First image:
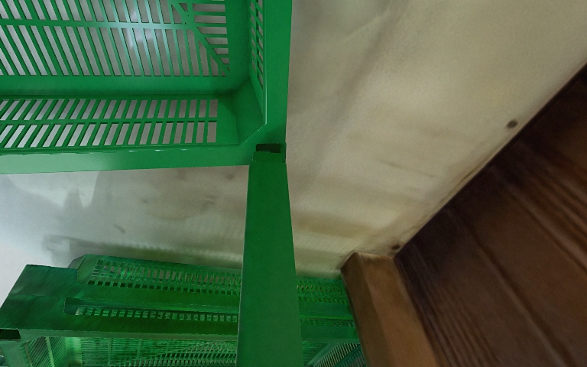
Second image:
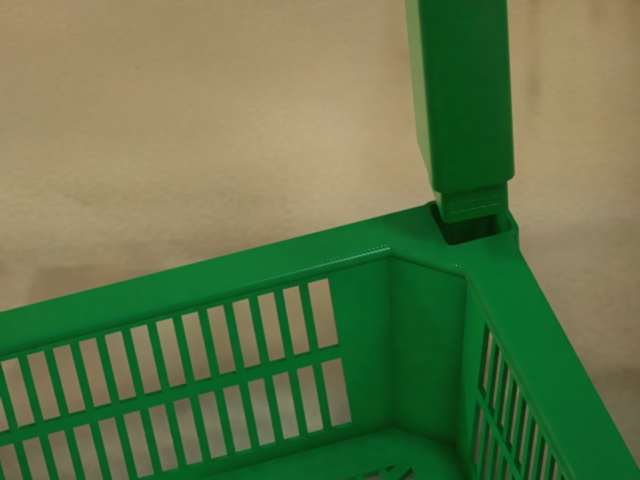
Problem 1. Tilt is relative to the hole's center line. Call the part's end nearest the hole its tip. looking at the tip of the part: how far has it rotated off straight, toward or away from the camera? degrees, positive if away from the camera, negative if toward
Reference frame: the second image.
+4°
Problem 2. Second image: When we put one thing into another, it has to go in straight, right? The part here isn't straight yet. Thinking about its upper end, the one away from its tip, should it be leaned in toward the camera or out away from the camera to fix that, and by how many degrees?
Out away from the camera, 4 degrees.
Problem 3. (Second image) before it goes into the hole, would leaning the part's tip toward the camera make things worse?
no
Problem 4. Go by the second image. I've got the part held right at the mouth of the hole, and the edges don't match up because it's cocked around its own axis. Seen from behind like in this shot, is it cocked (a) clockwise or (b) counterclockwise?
a
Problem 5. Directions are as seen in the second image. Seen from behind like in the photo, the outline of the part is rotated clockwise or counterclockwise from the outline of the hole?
clockwise
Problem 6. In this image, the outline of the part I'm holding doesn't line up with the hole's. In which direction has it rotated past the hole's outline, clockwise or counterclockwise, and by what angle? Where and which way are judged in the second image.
Clockwise, 5°.
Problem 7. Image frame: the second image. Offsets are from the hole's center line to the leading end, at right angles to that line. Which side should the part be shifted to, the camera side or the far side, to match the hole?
The far side, 2.9 mm.
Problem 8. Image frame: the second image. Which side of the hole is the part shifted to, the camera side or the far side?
The camera side, 2.9 mm.
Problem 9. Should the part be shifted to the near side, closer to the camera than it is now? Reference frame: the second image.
No
